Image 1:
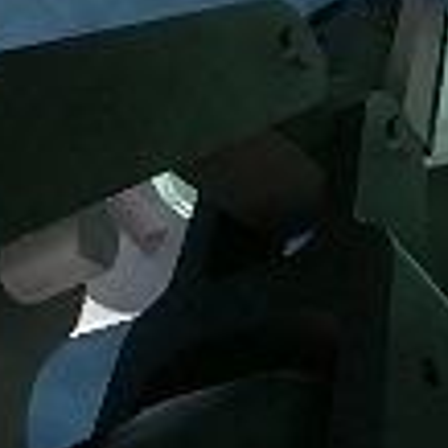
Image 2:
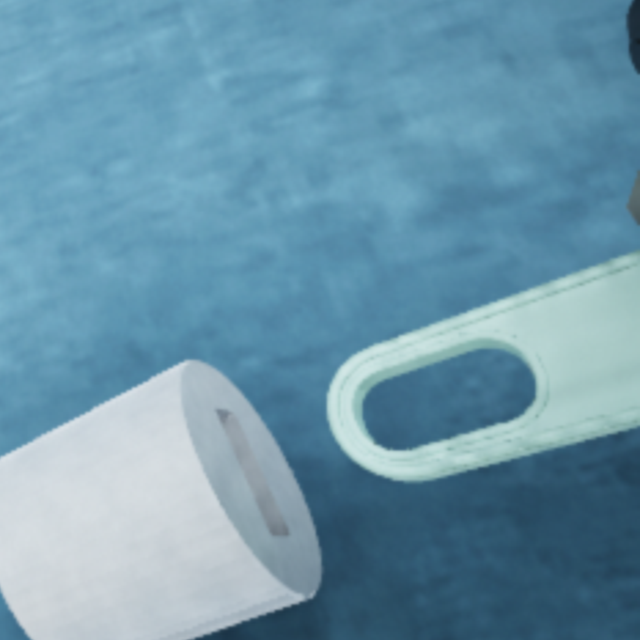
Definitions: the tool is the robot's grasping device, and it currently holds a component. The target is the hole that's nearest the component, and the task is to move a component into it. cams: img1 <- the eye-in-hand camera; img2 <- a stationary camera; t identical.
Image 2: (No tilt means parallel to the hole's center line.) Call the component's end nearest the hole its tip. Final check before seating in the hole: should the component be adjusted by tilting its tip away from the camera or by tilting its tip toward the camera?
It should be adjusted by tilting its tip 3° away from the camera.
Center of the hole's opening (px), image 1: (125, 206)
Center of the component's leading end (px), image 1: (168, 185)
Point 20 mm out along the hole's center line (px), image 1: (186, 179)
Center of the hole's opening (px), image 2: (252, 470)
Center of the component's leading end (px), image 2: (335, 431)
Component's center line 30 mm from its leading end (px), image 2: (549, 367)
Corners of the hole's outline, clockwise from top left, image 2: (213, 407), (235, 412), (291, 536), (271, 536)
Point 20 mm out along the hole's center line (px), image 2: (367, 420)
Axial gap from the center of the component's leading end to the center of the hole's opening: 15 mm
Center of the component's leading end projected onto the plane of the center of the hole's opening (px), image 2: (250, 468)
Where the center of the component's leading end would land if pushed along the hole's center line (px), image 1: (123, 205)
